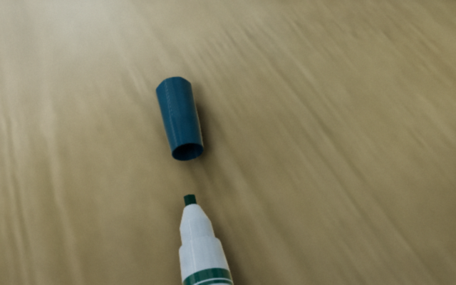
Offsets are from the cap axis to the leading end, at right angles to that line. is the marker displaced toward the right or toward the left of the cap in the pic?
toward the left
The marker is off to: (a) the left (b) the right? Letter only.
a
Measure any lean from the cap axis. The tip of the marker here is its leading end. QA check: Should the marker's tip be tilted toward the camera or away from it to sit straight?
The tip should be tilted 7° toward the camera.
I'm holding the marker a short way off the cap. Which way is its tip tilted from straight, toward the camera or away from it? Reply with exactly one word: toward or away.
away
